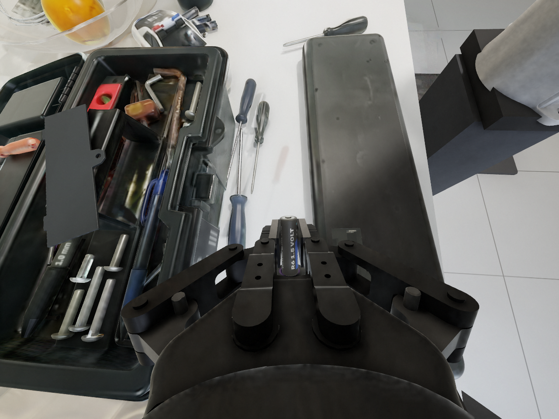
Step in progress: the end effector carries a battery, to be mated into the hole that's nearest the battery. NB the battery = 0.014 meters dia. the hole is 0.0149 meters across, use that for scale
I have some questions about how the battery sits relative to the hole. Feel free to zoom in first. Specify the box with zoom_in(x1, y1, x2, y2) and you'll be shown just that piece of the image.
zoom_in(260, 210, 360, 310)
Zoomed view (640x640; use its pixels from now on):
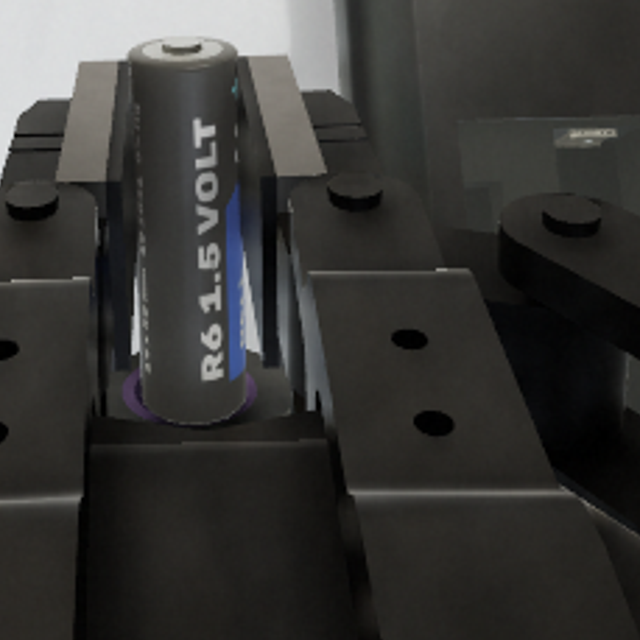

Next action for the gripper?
Move the battery 1 mm left and 4 mm to the far side. Then push it straight in.

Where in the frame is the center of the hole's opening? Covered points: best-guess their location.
(189, 389)

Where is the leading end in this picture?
(194, 397)

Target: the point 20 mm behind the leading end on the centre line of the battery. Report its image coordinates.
(189, 259)

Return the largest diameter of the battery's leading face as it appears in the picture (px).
104 px

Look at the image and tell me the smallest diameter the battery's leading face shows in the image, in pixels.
57 px

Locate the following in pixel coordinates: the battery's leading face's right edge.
(246, 396)

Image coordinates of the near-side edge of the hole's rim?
(189, 419)

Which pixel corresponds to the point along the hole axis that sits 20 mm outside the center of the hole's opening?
(185, 254)

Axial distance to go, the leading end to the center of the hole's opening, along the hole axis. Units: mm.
1 mm

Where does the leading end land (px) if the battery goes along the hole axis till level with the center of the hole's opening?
(194, 404)

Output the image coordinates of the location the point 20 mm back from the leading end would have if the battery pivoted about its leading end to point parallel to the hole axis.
(190, 259)
